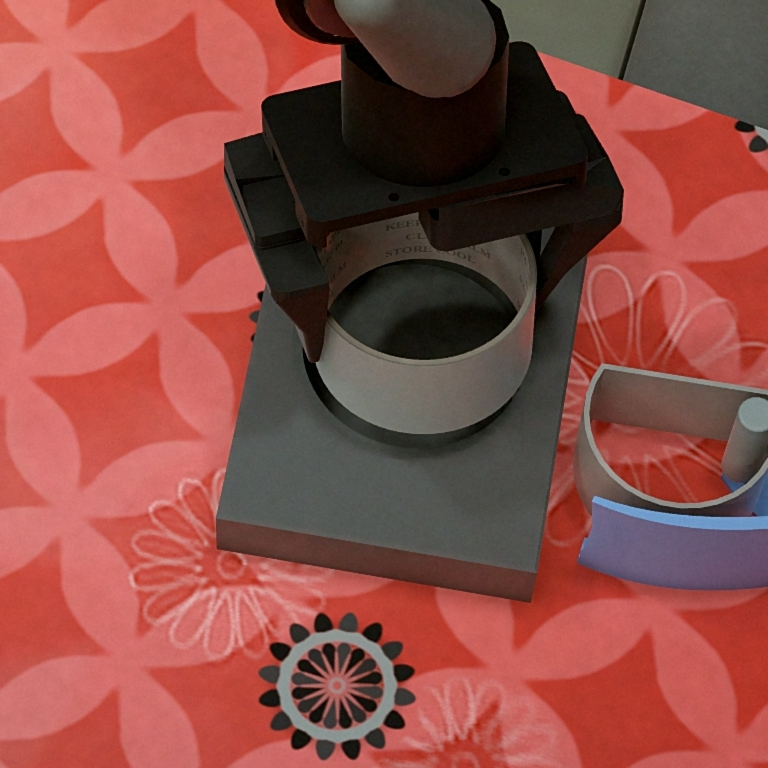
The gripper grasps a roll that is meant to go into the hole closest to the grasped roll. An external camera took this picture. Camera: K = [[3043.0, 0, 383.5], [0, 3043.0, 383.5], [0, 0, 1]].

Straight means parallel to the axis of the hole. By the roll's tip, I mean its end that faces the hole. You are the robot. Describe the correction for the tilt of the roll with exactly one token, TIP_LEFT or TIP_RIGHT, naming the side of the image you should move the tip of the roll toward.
TIP_LEFT

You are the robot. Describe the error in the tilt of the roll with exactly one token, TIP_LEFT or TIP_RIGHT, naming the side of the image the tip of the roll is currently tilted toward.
TIP_RIGHT

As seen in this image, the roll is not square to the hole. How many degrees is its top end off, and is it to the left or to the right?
3 degrees, to the left

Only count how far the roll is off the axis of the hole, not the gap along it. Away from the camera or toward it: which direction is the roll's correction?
Away from the camera.

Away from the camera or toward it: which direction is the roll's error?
Toward the camera.

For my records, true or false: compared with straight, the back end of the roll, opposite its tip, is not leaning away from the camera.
False

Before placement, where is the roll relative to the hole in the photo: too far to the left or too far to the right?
It's too far to the right.
